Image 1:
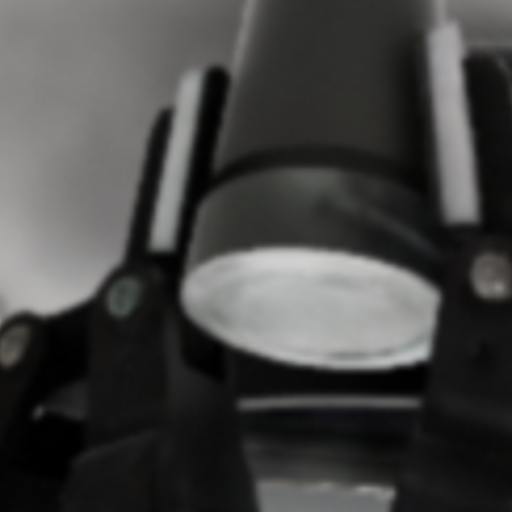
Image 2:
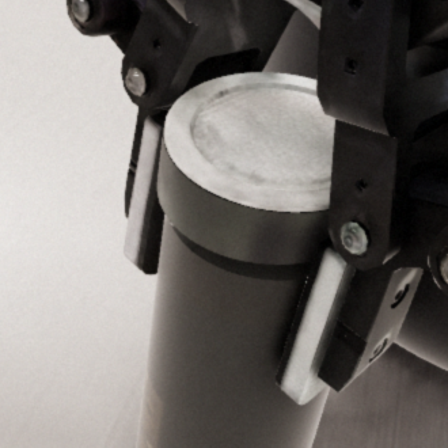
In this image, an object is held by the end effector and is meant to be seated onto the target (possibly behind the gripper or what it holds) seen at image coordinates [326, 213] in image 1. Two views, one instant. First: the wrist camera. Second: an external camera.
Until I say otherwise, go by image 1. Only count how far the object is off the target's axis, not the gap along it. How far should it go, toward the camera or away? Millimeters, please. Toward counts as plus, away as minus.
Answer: -1.9 mm
